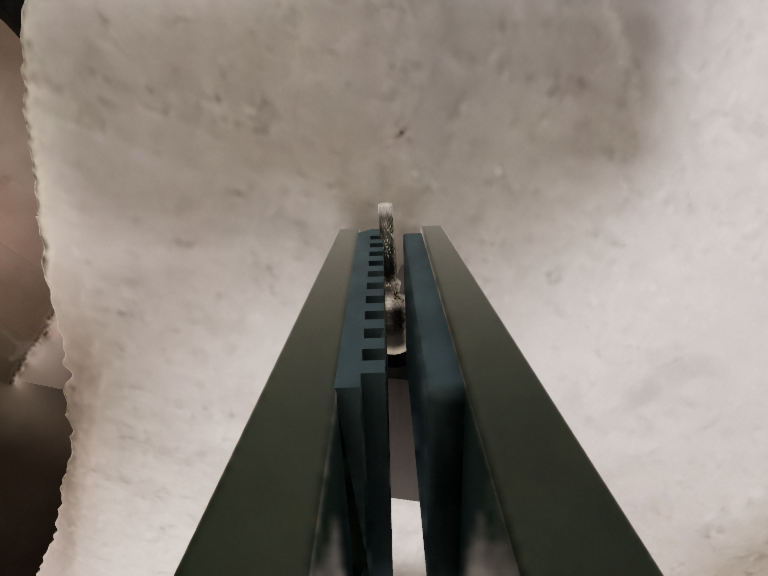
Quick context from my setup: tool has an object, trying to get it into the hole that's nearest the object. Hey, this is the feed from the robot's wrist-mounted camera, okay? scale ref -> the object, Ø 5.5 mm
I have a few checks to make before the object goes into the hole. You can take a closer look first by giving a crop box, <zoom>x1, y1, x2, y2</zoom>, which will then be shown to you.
<zoom>270, 200, 550, 480</zoom>
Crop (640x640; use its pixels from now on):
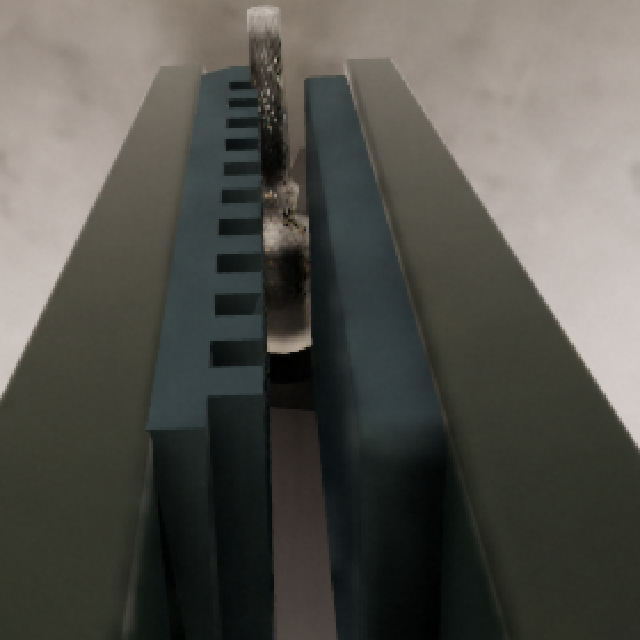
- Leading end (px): (283, 341)
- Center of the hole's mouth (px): (282, 363)
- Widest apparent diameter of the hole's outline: 79 px
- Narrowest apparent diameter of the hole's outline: 40 px
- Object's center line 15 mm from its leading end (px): (272, 167)
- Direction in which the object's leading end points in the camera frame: [0.06, 0.89, 0.45]
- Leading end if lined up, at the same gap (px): (282, 323)
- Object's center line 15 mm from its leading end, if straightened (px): (283, 160)
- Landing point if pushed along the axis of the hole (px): (283, 381)
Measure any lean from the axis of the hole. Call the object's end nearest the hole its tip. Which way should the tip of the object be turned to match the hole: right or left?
Left
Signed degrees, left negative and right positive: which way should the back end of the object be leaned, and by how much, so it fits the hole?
+3°
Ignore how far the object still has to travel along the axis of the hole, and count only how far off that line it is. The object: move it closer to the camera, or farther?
Farther
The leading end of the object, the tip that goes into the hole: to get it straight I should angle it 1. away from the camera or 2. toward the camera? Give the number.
2
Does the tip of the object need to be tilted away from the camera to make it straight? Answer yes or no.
no
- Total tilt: 6°
